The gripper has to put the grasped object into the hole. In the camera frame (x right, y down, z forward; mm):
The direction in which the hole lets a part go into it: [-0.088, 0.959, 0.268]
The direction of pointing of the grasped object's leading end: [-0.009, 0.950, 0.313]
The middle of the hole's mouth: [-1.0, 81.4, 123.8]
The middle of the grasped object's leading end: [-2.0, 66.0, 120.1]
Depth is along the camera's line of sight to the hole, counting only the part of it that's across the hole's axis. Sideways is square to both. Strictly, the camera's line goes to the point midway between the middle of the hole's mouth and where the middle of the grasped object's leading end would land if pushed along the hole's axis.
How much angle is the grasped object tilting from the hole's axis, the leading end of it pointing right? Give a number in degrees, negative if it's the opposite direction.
4.3
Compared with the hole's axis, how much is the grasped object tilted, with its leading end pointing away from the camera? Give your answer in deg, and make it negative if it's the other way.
3.0
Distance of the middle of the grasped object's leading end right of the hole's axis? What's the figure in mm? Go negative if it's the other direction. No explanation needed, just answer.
-2.5
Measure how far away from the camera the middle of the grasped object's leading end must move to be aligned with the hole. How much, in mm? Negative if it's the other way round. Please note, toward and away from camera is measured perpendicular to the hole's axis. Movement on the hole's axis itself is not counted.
-0.4
